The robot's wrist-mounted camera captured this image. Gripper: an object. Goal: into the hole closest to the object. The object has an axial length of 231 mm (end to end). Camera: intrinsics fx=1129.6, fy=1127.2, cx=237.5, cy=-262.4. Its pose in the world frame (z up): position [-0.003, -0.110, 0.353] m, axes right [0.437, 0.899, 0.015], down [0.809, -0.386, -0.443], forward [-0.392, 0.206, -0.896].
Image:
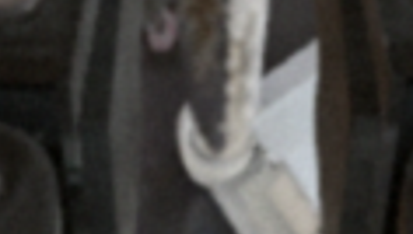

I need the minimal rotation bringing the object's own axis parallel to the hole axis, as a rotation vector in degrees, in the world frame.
[1, 3, 0]

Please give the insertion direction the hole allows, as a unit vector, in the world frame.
[0.00, 0.00, -1.00]

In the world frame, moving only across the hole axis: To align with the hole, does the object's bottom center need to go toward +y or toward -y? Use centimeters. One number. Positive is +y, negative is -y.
-0.14

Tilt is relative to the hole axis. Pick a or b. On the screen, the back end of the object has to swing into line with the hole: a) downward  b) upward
a

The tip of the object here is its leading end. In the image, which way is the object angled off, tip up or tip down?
Tip down

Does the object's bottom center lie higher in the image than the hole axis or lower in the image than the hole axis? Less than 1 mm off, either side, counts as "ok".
ok
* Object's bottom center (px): (223, 128)
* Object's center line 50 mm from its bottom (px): (223, 83)
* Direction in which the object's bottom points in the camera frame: [-0.01, 0.49, 0.87]
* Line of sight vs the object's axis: 10°
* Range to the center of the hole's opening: 30.3 cm
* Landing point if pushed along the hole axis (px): (223, 129)
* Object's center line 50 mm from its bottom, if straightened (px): (224, 97)
